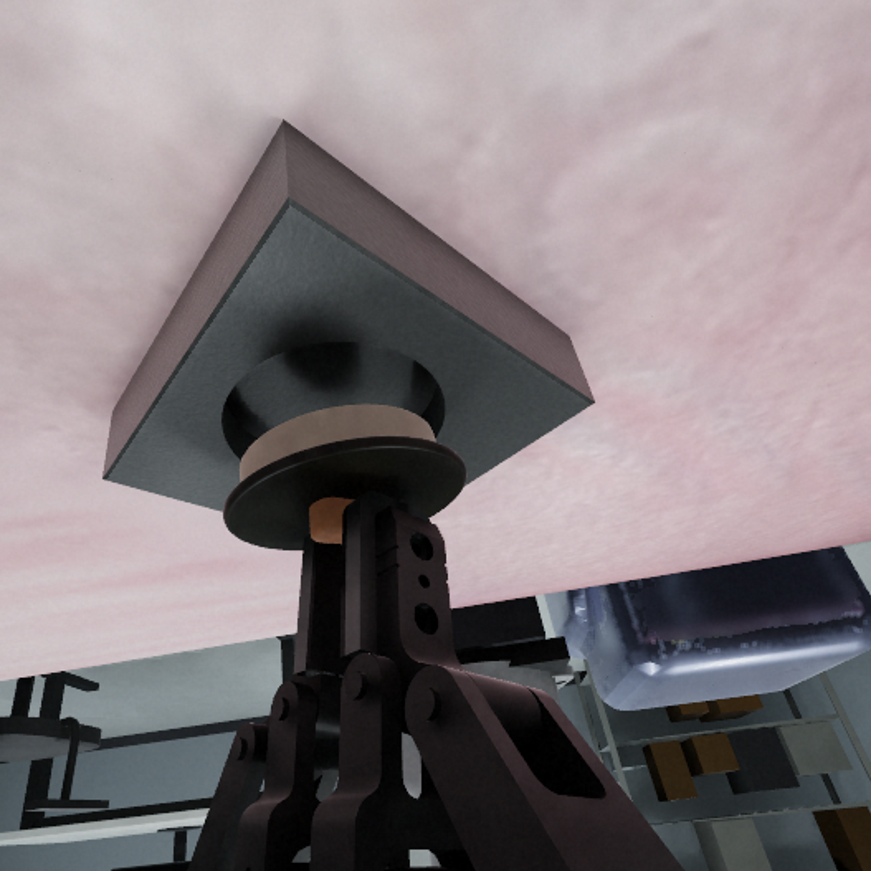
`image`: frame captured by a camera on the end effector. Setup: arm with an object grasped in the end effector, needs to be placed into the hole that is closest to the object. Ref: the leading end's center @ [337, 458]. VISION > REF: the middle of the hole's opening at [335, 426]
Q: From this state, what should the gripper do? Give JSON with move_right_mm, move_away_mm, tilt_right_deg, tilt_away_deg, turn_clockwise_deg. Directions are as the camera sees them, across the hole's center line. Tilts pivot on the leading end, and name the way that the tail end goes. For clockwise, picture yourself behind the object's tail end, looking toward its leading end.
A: {"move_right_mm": 0.1, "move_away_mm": 7.0, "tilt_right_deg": -6, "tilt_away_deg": -9, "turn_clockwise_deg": 0}
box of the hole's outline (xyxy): [221, 341, 445, 487]
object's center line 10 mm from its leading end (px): [345, 494]
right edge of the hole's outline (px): [444, 416]
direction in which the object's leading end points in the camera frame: [-0.19, -0.92, 0.35]
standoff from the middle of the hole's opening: 15.8 mm
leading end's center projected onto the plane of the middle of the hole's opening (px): [333, 410]
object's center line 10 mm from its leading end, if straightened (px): [340, 492]
